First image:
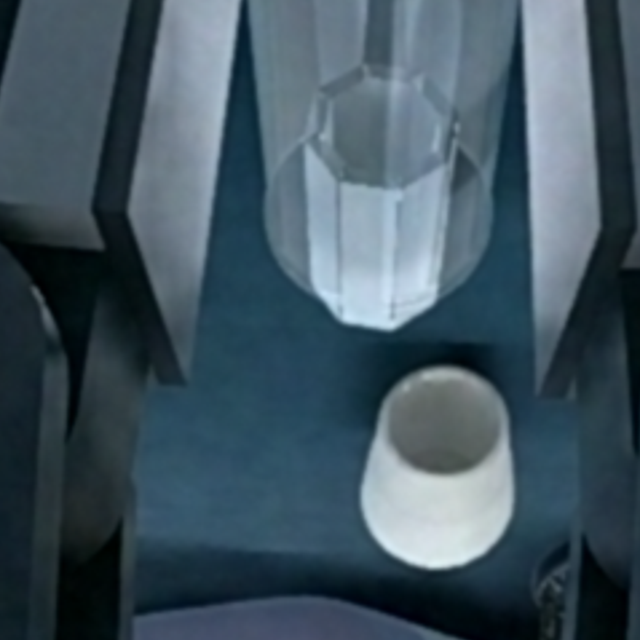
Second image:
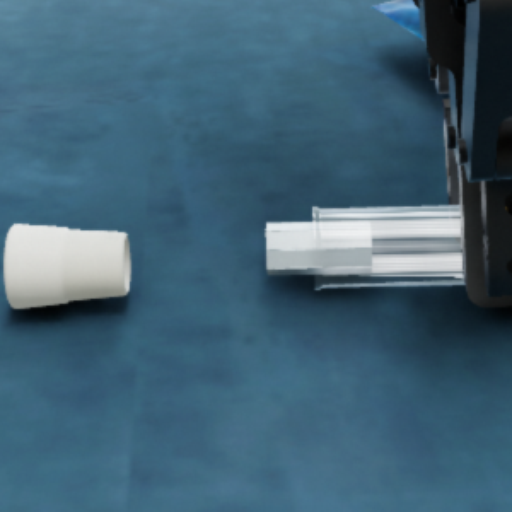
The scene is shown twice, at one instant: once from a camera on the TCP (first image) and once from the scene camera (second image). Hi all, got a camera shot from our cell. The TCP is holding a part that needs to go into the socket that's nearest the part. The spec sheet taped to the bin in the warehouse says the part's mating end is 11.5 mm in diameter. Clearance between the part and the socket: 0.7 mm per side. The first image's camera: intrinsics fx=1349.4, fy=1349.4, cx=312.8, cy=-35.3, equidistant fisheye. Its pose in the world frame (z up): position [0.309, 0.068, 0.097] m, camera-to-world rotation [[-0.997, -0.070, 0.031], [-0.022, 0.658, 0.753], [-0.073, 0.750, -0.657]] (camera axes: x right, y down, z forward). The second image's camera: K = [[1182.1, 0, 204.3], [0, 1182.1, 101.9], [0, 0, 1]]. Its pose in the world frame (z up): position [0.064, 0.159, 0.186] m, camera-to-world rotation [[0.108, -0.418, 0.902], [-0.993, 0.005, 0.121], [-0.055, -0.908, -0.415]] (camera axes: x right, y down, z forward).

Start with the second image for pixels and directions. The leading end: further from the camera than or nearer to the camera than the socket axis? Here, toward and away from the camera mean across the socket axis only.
further
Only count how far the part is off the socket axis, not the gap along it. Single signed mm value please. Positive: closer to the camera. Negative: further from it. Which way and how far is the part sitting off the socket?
-7.0
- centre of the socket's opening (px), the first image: (444, 421)
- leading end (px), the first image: (377, 271)
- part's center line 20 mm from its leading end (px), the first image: (380, 155)
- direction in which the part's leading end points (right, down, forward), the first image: [0.03, 0.66, 0.75]
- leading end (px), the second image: (267, 249)
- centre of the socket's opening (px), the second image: (127, 263)
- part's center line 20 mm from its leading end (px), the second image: (351, 247)
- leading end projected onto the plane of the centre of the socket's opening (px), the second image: (130, 252)
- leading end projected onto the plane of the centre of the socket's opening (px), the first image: (380, 407)
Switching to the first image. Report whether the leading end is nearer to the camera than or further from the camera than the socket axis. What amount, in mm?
1.6 mm further
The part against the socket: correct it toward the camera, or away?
toward the camera
